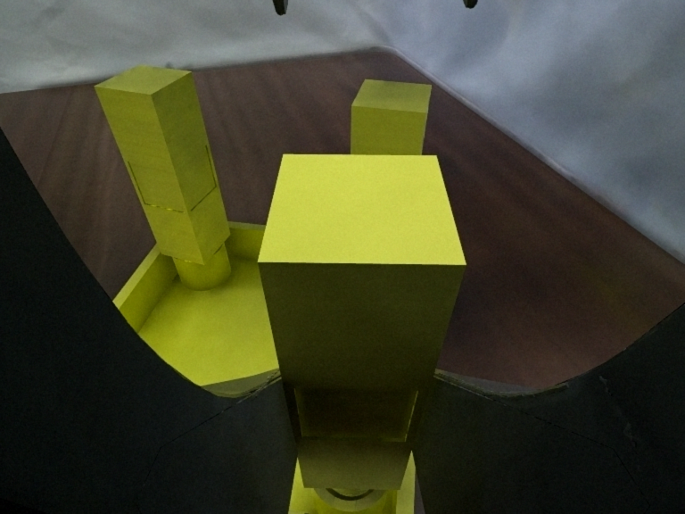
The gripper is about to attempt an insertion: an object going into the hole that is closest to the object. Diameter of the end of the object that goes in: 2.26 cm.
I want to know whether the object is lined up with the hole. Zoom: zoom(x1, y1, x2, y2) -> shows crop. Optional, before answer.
zoom(210, 274, 450, 514)
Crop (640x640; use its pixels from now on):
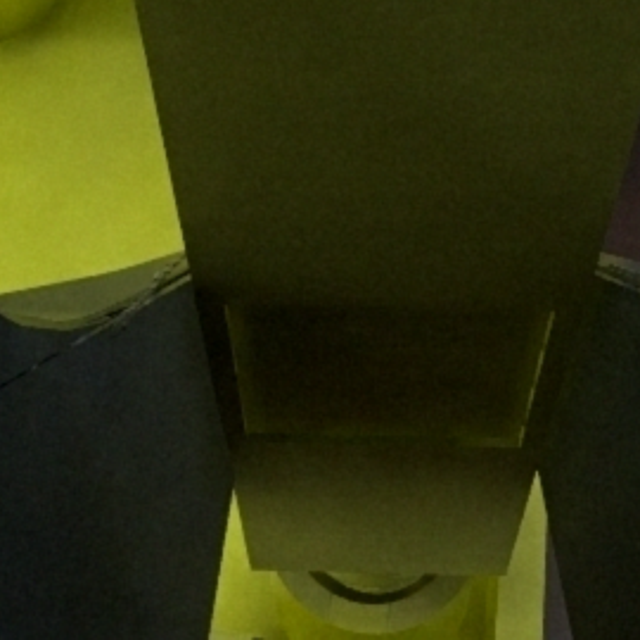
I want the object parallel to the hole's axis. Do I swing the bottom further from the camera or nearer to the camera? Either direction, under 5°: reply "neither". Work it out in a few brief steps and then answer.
If it were straight, the object would be seen about 20° from end-on
It's seen about 19° from end-on
Its tail end leans 20 - 19 = 1° nearer to the camera, so its bottom points further from the camera
Answer: neither
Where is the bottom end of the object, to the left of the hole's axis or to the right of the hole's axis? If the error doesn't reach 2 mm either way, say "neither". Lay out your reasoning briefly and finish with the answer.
Bottom at x=377, y=514, hole at x=372, y=509
Gap along the axis ≈ 2.6 mm
Pushed straight in, it lands at x=376, y=521
Its miss has a component of 4.6 px to the right
Scale that way ≈ 6.92 px/mm
Offset = 4.6 / 6.92 = 0.7 mm
Answer: neither
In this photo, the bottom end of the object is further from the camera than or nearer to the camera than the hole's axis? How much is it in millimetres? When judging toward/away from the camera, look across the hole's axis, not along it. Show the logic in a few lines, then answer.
Bottom at x=377, y=514, hole at x=372, y=509
Gap along the axis ≈ 2.6 mm
Pushed straight in, it lands at x=376, y=521
Its miss has a component of 12.6 px nearer to the camera
Scale that way ≈ 7.31 px/mm
Offset = 12.6 / 7.31 = 1.7 mm
Answer: 1.7 mm nearer
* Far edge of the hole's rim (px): x=376, y=423
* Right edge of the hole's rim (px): x=458, y=514
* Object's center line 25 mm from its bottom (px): x=379, y=443
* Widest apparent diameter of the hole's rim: 181 px
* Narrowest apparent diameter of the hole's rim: 169 px
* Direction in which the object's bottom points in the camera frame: [0.00, 0.72, 0.70]
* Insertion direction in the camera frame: [0.00, 0.73, 0.68]
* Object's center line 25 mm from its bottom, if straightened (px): x=380, y=438
